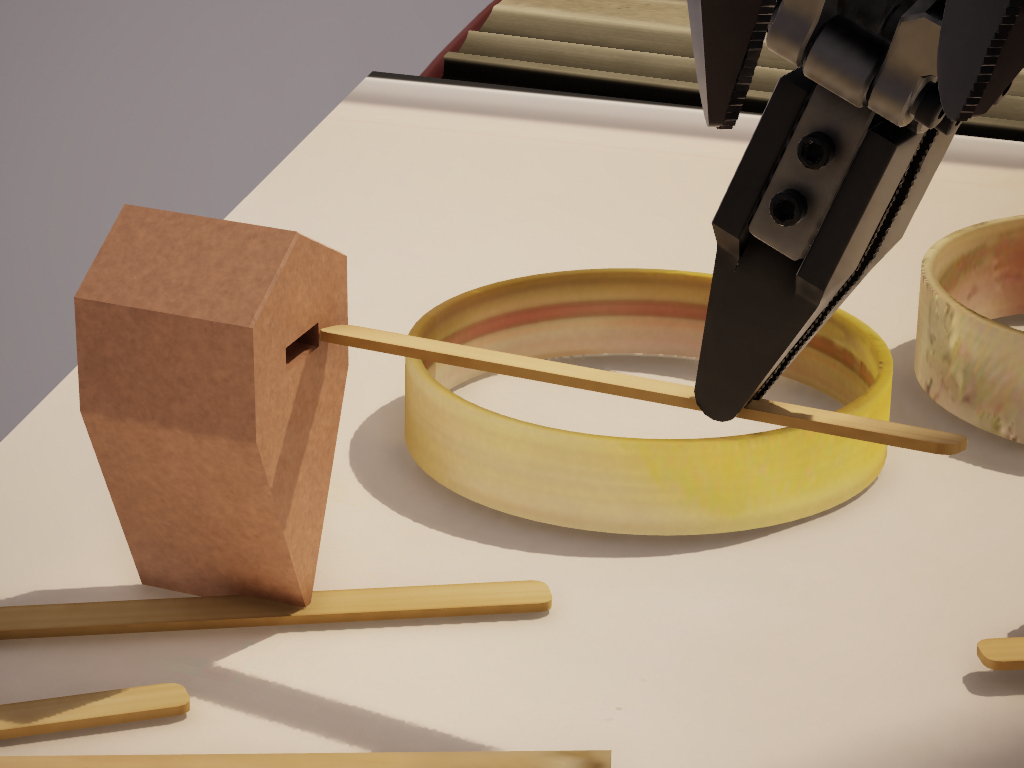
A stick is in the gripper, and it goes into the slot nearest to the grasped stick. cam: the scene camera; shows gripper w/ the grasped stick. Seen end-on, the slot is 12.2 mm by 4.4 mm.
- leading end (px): [328, 331]
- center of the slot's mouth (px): [302, 347]
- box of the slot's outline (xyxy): [285, 322, 318, 372]
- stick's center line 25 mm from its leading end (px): [458, 355]
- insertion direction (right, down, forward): [-0.92, -0.16, 0.35]
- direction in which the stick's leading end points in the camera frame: [-0.88, -0.16, 0.46]
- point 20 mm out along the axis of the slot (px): [412, 366]
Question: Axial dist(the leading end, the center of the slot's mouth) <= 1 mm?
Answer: yes
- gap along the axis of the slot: 1 mm
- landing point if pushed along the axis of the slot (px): [324, 330]
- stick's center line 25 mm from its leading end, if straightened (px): [465, 355]
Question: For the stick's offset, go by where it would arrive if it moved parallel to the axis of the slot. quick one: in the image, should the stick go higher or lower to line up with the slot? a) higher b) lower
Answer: b
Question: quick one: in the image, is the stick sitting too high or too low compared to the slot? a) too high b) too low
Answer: a
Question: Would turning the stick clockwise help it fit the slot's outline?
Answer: No.
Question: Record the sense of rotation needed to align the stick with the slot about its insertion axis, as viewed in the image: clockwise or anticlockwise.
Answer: anticlockwise
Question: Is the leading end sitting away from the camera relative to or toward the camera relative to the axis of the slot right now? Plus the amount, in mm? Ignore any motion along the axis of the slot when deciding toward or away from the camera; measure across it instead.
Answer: away, 8 mm
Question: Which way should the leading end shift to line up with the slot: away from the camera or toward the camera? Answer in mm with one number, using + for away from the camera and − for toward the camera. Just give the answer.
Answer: -8
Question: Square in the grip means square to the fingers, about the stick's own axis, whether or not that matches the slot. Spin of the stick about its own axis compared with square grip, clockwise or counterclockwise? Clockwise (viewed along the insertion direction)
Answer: clockwise
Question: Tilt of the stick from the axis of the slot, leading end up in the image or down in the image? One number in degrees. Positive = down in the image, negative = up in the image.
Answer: 0
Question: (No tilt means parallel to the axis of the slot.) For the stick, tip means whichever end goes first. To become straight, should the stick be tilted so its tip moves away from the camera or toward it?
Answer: It should be tilted so its tip moves toward the camera.
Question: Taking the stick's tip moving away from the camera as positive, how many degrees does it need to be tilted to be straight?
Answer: -6°
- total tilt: 6°
